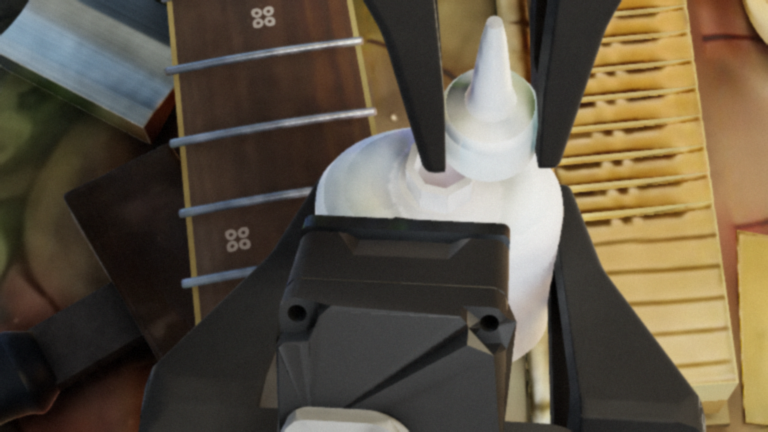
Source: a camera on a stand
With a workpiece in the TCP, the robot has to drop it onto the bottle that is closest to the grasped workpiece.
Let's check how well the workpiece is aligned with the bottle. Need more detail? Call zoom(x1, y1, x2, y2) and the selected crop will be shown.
zoom(370, 0, 670, 300)
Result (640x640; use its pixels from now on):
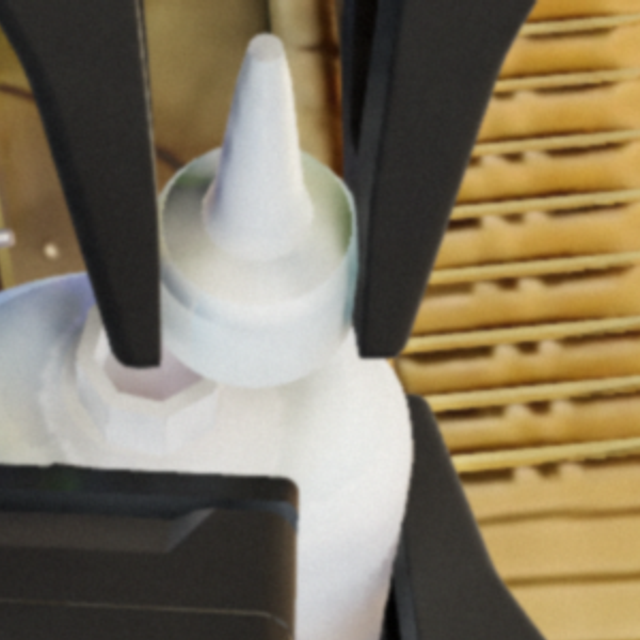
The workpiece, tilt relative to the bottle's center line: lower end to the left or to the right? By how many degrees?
0°
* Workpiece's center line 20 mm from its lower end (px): (259, 163)
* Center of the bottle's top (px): (152, 348)
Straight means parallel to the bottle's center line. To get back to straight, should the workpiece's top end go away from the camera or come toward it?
Toward
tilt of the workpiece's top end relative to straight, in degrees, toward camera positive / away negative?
-4°
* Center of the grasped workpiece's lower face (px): (253, 295)
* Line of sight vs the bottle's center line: 24°
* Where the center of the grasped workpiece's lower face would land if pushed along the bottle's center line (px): (251, 316)
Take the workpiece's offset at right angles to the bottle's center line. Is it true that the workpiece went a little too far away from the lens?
Yes
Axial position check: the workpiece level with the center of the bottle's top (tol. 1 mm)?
No
